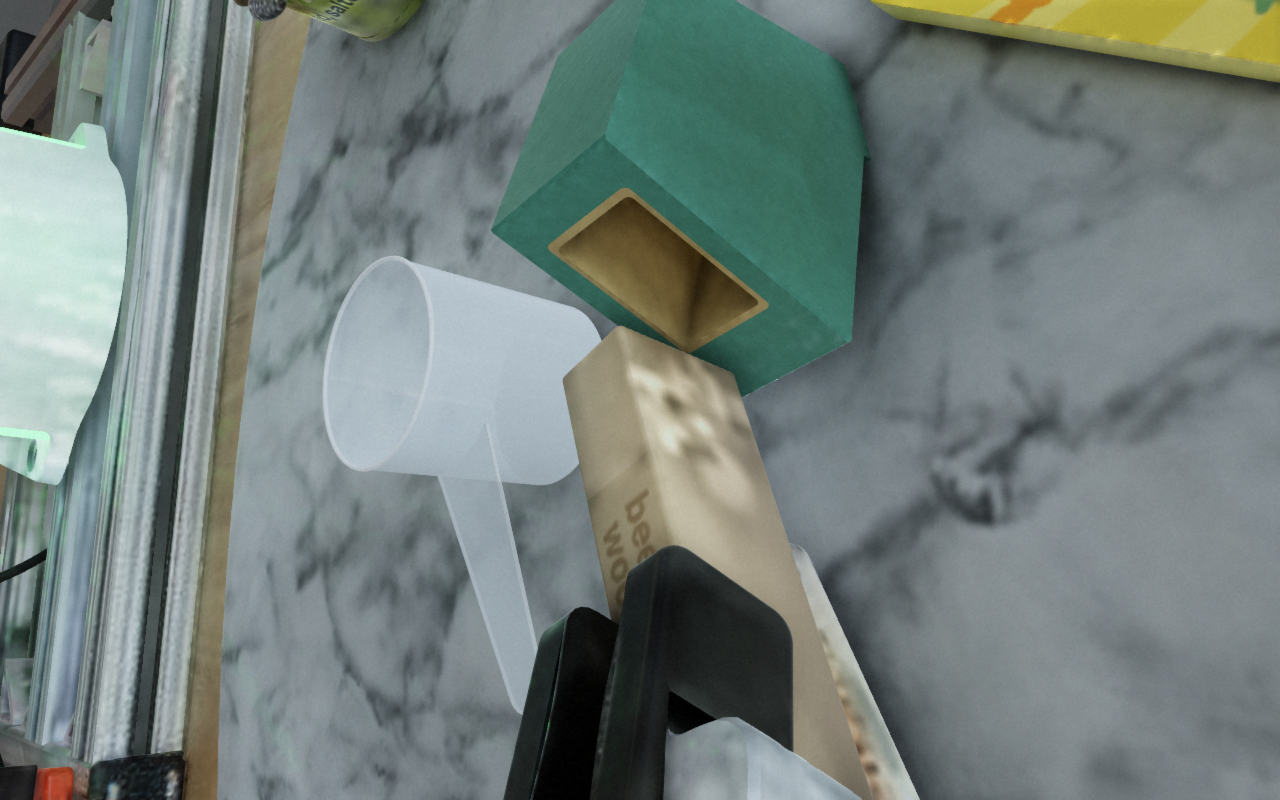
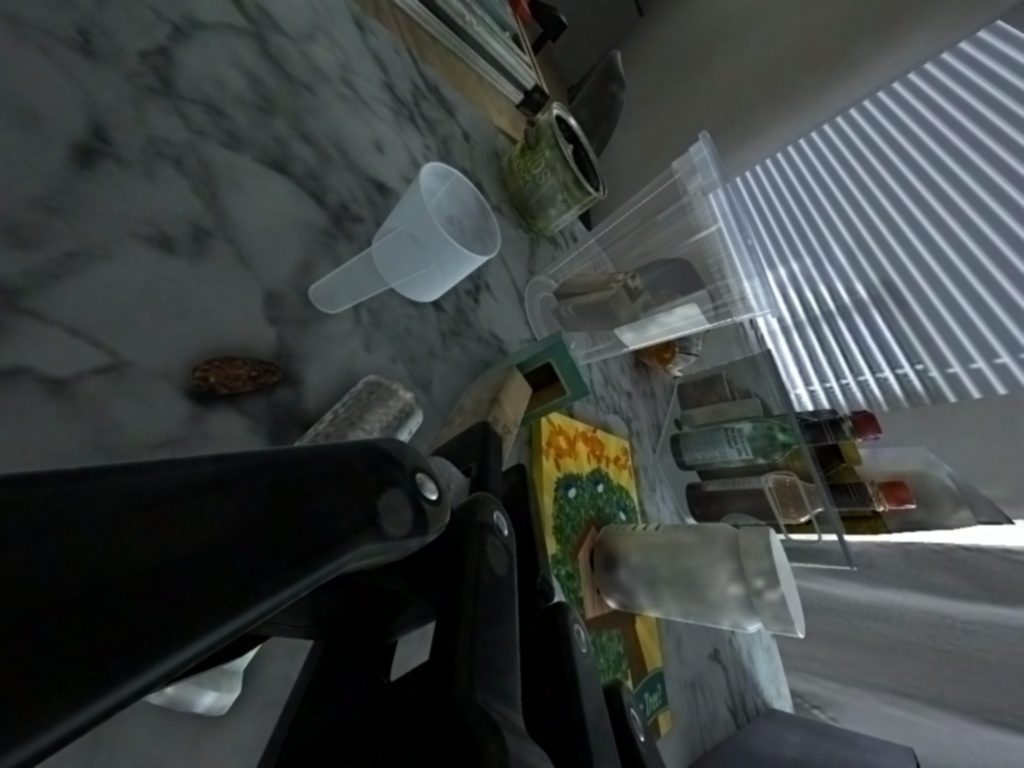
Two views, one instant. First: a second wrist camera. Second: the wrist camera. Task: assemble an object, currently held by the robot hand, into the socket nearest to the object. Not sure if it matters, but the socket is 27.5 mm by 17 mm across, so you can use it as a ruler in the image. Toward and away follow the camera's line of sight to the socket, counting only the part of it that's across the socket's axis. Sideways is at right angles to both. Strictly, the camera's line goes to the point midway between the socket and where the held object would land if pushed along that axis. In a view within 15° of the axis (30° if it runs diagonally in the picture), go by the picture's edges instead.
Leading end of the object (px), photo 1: (649, 374)
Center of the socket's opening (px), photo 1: (658, 276)
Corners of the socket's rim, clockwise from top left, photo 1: (556, 250), (628, 194), (760, 302), (684, 347)
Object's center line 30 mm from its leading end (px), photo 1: (692, 537)
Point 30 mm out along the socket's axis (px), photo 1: (623, 431)
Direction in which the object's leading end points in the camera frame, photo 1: [-0.20, -0.78, 0.59]
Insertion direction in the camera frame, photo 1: [0.17, -0.77, 0.61]
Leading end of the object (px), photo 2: (500, 386)
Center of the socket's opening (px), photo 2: (531, 391)
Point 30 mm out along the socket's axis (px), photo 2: (524, 415)
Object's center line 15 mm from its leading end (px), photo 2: (488, 408)
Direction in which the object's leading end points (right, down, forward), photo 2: [0.27, -0.57, 0.78]
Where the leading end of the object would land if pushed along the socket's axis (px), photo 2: (503, 381)
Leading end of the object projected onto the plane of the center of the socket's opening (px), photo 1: (657, 334)
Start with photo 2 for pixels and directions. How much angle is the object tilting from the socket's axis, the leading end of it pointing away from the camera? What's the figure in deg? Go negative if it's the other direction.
-22
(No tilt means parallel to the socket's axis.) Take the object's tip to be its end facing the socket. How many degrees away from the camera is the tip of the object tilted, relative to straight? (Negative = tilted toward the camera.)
-22°
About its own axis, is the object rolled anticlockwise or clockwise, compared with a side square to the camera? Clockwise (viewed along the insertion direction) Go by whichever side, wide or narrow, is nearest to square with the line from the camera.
Clockwise
